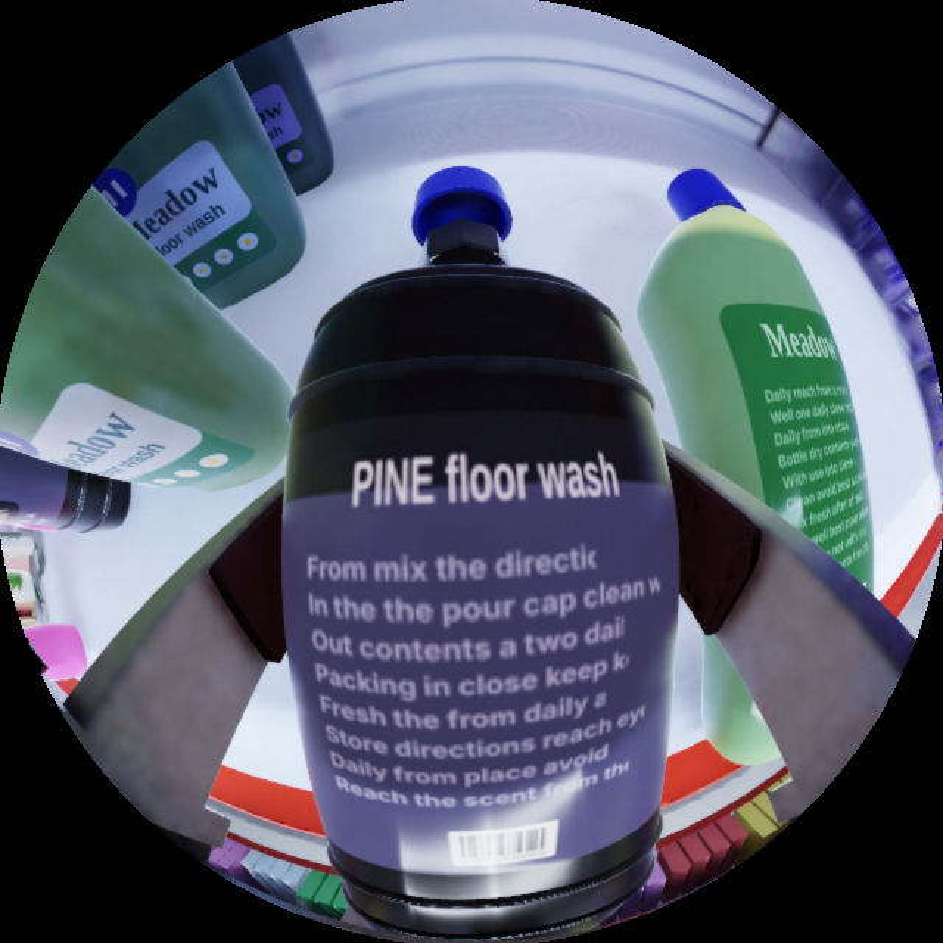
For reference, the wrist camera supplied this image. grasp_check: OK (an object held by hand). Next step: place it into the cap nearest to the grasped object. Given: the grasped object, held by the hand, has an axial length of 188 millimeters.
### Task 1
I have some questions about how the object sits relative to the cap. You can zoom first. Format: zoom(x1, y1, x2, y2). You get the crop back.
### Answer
zoom(150, 100, 670, 620)
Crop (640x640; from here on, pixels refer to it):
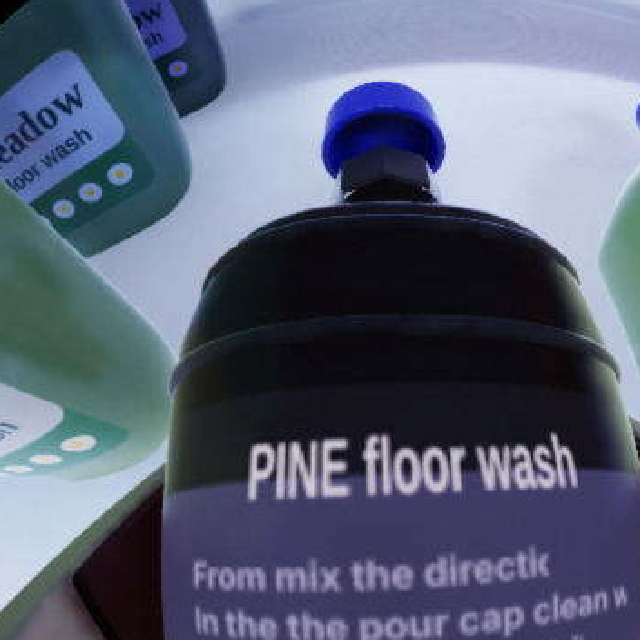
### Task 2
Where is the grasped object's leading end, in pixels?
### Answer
[385, 188]
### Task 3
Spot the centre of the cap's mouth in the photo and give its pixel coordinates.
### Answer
[383, 154]
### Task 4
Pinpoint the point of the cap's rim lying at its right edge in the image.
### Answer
[438, 151]
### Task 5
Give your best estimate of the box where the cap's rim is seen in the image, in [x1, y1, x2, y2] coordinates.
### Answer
[328, 112, 437, 190]
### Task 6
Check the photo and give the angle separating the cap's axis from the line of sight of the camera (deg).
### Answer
38.1
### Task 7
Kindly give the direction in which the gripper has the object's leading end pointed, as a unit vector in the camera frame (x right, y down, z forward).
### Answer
[-0.05, -0.95, 0.31]
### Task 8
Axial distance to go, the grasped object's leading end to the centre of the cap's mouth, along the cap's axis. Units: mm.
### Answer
10.8 mm
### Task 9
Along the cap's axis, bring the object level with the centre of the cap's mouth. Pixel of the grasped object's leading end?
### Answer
[383, 163]
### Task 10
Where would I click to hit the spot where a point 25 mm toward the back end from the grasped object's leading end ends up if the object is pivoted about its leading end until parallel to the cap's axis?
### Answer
[391, 263]
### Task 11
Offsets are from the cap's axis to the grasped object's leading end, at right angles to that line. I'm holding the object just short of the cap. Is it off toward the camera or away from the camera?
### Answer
It's off away from the camera.
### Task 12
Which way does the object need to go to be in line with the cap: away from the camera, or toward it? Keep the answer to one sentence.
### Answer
It needs to go toward the camera.
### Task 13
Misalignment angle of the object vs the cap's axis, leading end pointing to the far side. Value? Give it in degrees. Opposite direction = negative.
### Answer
9.0
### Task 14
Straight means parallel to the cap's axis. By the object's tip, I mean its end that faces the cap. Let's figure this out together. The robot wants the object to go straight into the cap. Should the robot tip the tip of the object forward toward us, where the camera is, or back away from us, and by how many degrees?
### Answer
Forward toward us, 9.0 degrees.
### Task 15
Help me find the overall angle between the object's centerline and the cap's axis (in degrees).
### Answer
9.0
